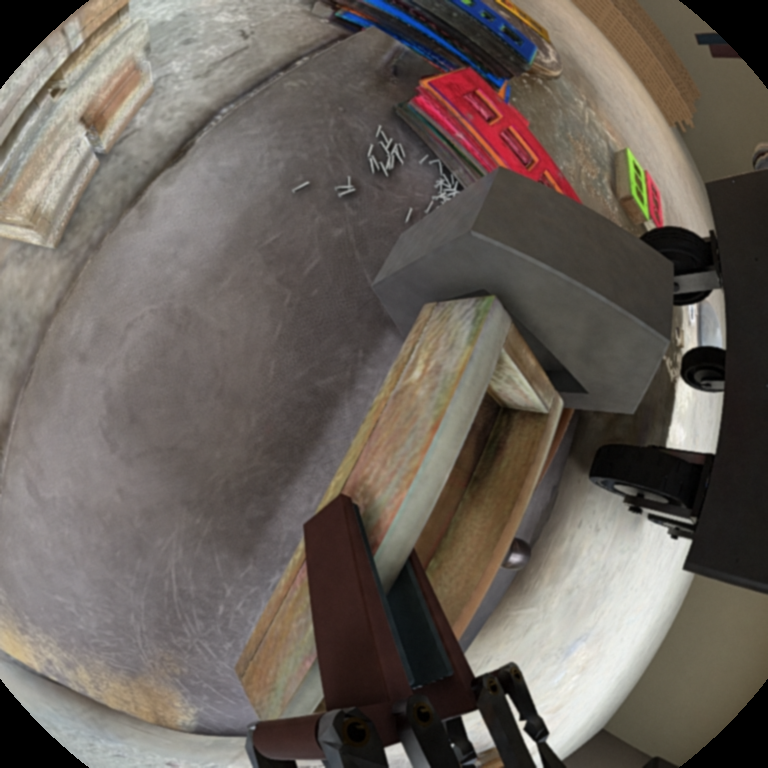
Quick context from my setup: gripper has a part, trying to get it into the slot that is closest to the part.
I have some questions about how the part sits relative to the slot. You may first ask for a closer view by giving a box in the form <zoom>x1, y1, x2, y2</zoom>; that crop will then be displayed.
<zoom>300, 160, 760, 620</zoom>
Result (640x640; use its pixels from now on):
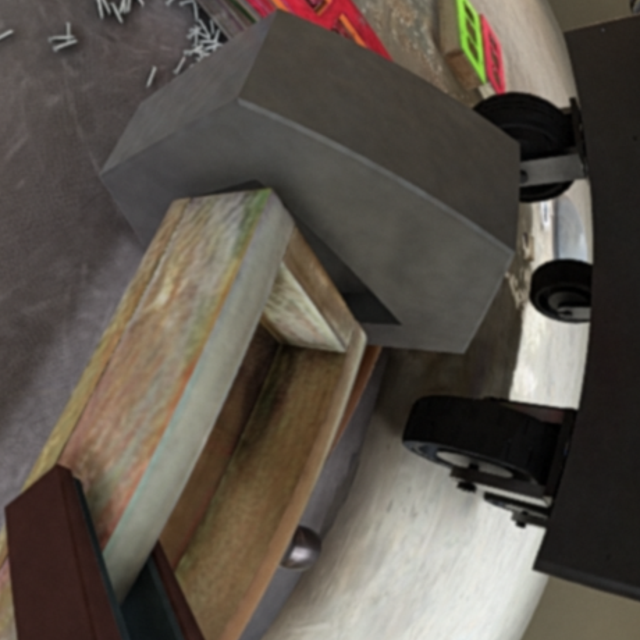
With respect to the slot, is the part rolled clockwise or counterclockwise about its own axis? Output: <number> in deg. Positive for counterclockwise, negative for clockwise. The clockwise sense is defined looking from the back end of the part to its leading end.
-11.9
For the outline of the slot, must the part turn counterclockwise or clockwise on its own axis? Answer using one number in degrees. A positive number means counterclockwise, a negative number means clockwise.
11.9
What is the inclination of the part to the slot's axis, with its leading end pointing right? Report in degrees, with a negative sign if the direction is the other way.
-0.1
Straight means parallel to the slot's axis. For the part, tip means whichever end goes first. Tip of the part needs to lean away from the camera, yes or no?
No
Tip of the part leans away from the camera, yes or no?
Yes
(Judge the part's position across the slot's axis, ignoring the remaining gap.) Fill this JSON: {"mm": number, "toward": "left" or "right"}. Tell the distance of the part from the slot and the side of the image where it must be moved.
{"mm": 3.7, "toward": "right"}
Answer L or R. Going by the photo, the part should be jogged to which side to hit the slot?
R
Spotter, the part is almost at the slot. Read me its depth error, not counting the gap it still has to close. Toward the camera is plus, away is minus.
+5.0 mm
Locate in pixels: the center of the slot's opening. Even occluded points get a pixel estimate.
(298, 266)
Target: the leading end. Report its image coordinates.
(283, 274)
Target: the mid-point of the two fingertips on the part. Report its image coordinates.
(77, 513)
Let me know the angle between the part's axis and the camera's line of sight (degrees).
62.5°
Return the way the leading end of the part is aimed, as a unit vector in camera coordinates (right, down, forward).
[0.45, -0.86, 0.25]
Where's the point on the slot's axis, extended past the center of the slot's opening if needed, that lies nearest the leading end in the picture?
(292, 284)
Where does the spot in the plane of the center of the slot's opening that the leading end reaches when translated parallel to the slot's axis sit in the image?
(290, 256)
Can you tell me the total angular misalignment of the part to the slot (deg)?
4.8°
